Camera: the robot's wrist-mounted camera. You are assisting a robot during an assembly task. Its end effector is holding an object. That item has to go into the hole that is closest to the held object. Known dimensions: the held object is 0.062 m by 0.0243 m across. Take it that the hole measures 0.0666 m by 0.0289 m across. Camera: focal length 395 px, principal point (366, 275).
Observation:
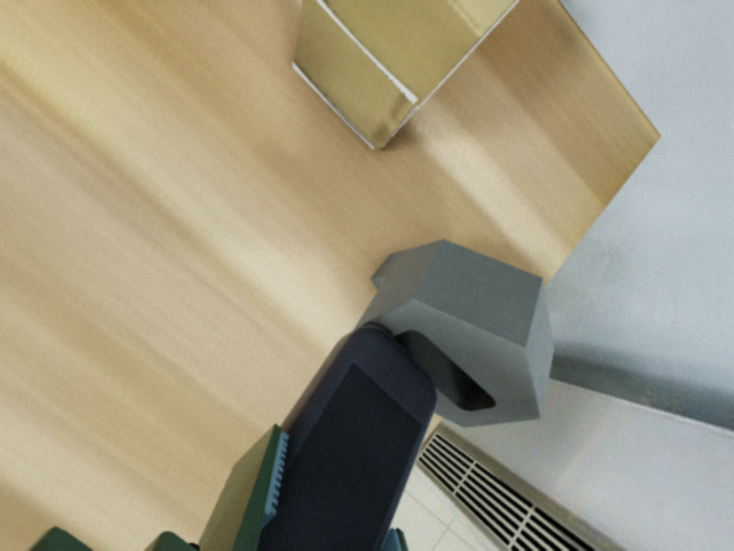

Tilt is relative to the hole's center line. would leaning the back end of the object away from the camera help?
yes
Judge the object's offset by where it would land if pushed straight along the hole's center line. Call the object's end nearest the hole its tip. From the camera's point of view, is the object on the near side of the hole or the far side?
The near side.
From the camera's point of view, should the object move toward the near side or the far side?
Toward the far side.
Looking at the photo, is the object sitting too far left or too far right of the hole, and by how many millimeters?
Too far left, 26.1 mm
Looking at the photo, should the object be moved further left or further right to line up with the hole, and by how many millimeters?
Further right, 26.1 mm
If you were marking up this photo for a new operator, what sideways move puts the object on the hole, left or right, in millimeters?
Right, 26.1 mm
